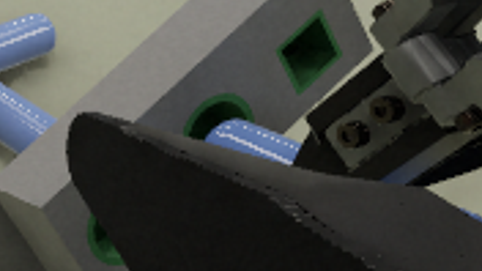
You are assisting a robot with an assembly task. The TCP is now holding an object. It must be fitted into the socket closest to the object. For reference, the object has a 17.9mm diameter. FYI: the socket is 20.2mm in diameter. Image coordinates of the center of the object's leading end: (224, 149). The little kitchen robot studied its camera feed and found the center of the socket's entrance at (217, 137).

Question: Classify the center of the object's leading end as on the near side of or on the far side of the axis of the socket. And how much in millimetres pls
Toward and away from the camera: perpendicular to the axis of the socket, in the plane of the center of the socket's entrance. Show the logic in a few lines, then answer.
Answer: Leading end at (224, 149), socket at (217, 137)
Gap along the axis ≈ 6.8 mm
Pushed straight in, it lands at (204, 143)
Its miss has a component of 10.1 px to the near side
Scale that way ≈ 2.78 px/mm
Offset = 10.1 / 2.78 = 3.6 mm
Answer: 3.6 mm to the near side

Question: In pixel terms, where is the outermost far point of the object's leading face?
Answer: (249, 156)

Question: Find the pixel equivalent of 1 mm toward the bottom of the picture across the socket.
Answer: 3.7
